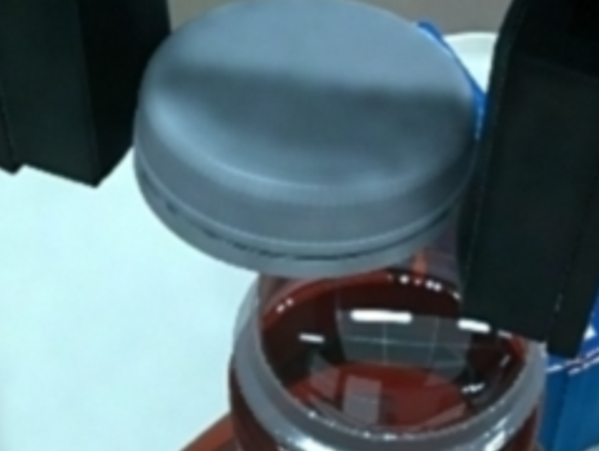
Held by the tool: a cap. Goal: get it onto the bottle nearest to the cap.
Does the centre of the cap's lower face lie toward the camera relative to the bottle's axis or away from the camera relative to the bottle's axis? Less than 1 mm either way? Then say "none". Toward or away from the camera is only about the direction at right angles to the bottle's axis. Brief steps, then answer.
Lower end at (307, 155), bottle at (403, 262)
Gap along the axis ≈ 9.6 mm
Pushed straight on, it lands at (304, 209)
Its miss has a component of 46.1 px away from the camera
Scale that way ≈ 6.01 px/mm
Offset = 46.1 / 6.01 = 7.7 mm
=> away
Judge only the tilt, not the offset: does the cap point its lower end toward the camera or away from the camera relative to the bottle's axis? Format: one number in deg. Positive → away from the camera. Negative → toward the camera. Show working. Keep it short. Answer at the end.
If it were straight, the cap would be seen about 46° from end-on
It's seen about 48° from end-on
Its top leans 48 - 46 = 2° away from the camera, so its lower end points toward the camera
=> -2
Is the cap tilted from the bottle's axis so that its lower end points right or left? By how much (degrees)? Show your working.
Lower end at (307, 155)
10 mm back along its center line: (315, 92)
If it were straight, that would be at (310, 94)
The difference has a component of 4.6 px right
At about 8.66 px/mm, that's 4.6 / 8.66 = 0.5 mm
Its top leans asin(0.5 / 10) = 3° that way, so its lower end points left
=> left, 3°
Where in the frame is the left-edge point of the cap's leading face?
(137, 136)
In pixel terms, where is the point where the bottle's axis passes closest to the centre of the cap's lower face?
(411, 209)
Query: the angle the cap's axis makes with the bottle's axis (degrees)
4°
